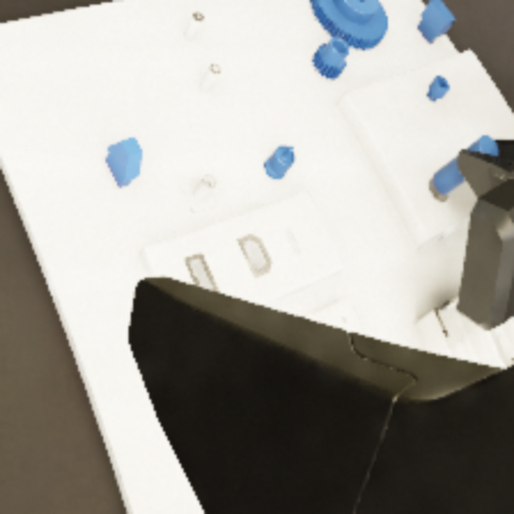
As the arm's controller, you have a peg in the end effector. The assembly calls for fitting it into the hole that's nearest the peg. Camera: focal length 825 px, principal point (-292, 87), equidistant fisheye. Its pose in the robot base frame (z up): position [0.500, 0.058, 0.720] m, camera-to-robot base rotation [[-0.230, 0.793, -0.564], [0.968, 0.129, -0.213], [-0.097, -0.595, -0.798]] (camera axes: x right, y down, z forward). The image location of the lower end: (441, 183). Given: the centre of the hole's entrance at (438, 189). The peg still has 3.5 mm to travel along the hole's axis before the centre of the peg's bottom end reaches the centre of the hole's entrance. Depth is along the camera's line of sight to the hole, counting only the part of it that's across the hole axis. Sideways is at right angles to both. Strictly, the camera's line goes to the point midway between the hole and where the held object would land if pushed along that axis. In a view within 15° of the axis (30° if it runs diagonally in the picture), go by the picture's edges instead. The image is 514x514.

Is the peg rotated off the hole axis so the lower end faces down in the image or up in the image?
Up

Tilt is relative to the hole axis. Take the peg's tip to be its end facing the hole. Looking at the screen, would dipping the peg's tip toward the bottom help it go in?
Yes

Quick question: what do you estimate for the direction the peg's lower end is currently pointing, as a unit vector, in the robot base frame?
[-0.14, 0.01, -0.99]

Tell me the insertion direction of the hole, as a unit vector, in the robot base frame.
[0.00, 0.00, -1.00]

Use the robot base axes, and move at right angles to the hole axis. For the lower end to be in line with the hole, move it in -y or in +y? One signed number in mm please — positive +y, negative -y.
-0.5

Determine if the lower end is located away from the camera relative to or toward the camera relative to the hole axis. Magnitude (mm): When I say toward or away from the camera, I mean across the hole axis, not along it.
Can't tell exactly from this view: somewhere between 2.0 mm toward and 7.0 mm away. A closer look or another angle would help.
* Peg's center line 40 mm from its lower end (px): (480, 154)
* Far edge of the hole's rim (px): (444, 183)
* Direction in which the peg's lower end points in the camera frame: [0.14, 0.48, 0.87]
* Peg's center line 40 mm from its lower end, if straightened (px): (478, 145)
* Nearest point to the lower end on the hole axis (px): (441, 186)
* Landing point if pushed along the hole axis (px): (438, 186)
